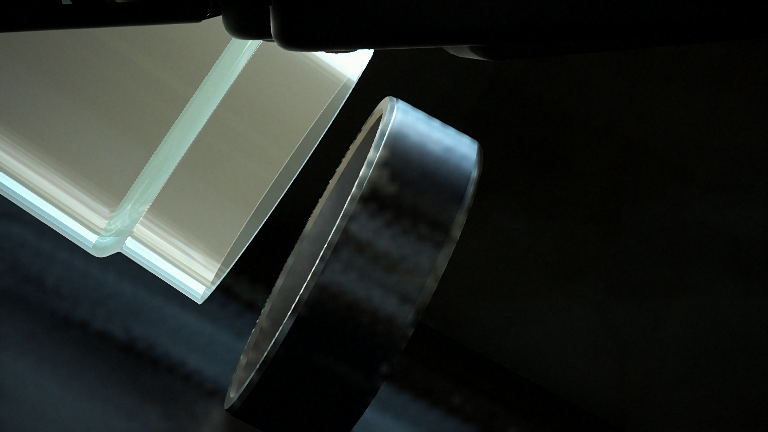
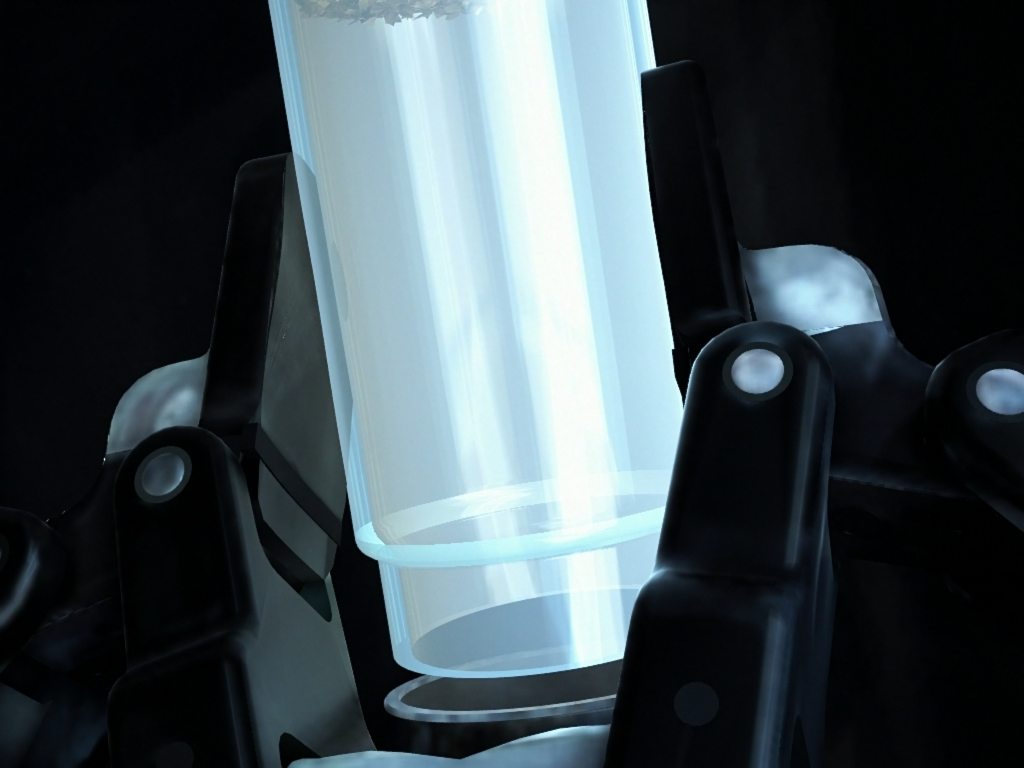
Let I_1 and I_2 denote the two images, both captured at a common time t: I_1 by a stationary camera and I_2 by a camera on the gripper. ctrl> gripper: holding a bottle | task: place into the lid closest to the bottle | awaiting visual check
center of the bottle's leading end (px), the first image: [286, 176]
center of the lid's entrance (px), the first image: [306, 252]
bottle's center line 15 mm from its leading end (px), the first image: [186, 107]
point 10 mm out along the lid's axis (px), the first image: [235, 214]
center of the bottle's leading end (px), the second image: [554, 627]
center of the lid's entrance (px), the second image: [561, 672]
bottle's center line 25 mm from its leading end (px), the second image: [521, 418]
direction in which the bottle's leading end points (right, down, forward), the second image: [0.16, 0.99, 0.04]
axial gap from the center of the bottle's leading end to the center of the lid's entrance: 7 mm
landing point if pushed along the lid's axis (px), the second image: [562, 683]
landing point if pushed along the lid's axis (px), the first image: [333, 200]
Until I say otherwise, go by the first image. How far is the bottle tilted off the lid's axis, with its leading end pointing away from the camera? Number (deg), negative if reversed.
0.3
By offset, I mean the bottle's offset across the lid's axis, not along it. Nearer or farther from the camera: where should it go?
nearer
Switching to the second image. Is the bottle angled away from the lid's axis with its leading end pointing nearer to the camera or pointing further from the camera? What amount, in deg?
6.4° further
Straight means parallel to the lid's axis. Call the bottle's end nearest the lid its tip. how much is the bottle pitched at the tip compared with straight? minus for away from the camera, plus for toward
-6.4°
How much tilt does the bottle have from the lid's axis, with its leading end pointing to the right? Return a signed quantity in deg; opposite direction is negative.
0.8
